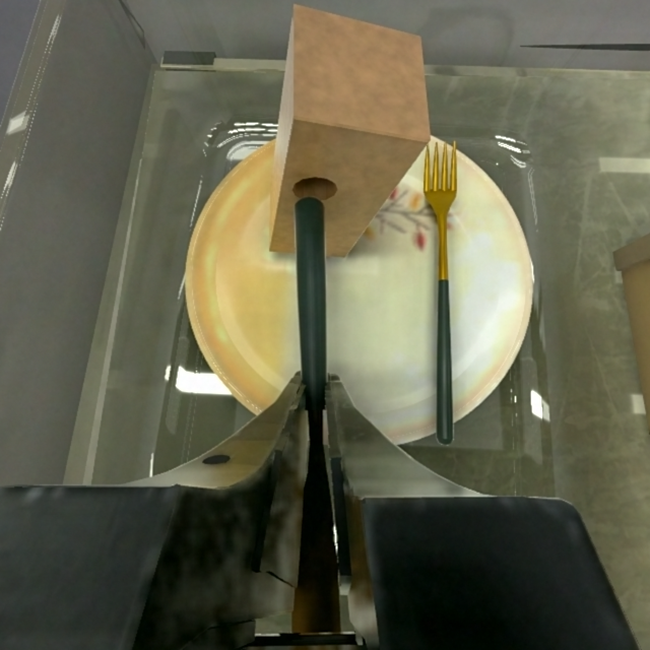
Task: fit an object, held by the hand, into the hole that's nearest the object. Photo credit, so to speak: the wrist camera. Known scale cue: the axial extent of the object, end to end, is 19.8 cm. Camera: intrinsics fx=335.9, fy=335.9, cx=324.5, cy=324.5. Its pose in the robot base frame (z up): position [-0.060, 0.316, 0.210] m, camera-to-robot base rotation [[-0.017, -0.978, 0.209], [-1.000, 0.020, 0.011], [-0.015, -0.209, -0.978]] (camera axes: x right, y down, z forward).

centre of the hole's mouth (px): (314,189)
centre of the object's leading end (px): (309,200)
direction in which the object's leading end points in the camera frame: [-0.04, -0.97, 0.24]
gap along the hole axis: 0.1 cm
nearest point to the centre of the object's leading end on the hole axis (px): (314,191)
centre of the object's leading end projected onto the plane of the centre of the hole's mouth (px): (309,198)

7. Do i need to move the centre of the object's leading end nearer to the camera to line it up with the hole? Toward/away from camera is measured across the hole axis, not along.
yes

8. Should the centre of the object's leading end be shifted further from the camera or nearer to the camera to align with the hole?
nearer

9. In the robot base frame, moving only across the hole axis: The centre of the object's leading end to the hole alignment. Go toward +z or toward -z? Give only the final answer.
+z

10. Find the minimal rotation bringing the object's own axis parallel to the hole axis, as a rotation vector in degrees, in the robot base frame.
[0, -2, -1]

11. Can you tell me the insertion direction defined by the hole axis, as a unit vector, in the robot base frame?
[1.00, 0.00, 0.00]

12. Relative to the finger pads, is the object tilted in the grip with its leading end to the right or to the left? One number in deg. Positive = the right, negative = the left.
-1

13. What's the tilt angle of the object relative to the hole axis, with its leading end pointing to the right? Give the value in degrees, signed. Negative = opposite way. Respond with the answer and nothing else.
-1
